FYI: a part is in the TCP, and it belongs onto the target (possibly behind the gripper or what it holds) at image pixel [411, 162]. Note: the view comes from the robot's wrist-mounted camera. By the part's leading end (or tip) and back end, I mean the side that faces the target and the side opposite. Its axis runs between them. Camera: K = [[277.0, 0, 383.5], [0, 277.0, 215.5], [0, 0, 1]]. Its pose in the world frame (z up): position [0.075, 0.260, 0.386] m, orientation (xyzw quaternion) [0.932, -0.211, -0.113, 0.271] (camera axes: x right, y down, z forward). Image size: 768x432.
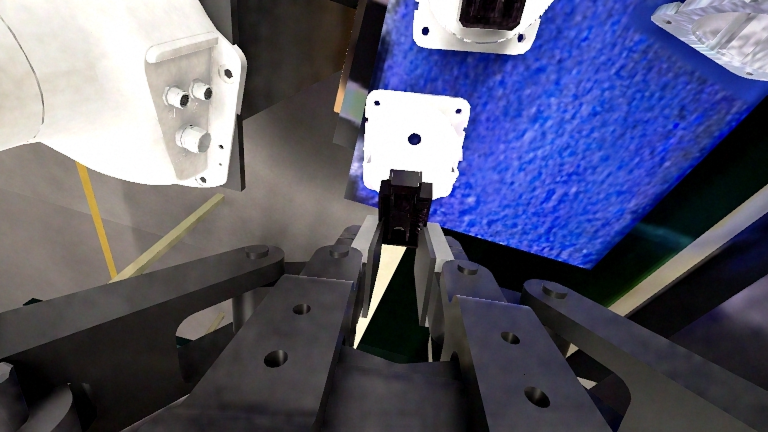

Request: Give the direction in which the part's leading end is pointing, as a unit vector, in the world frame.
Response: [0.15, 0.23, -0.96]
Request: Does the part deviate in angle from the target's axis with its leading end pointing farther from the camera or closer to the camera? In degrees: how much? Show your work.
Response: If it were straight, the part would be seen about 31° from end-on
It's seen about 47° from end-on
Its back end leans 47 - 31 = 16° farther from the camera, so its leading end points closer to the camera
So: 16° closer
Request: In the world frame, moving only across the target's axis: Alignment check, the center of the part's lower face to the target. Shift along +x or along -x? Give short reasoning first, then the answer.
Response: Move right ≈ 1.9 mm, along [0.89, -0.46, 0.00]
Move farther from the camera ≈ -8.6 mm, along [-0.46, -0.89, 0.00]
x: 1.9 × 0.89 + -8.6 × -0.46 = 5.6 mm
So: +x
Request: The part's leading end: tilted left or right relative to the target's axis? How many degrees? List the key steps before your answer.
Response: Leading end at (404, 204)
10 mm back along its center line: (402, 225)
If it were straight, that would be at (403, 220)
The difference has a component of 0.8 px left
At about 2.88 px/mm, that's 0.8 / 2.88 = 0.3 mm
Its back end leans asin(0.3 / 10) = 2° that way, so its leading end points right
So: 2° right
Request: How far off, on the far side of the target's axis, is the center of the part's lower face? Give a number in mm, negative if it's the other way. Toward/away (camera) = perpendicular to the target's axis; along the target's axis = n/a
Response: 8.6
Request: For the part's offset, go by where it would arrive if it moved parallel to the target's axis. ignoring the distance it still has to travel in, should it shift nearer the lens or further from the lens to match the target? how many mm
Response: nearer the lens, 8.6 mm
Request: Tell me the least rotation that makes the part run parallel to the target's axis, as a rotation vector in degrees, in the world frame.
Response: [-13, 9, 0]
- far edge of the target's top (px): (408, 205)
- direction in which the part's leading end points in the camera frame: [0.12, -0.76, 0.64]
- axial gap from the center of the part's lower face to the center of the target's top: 20.0 mm
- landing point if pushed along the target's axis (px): (405, 180)
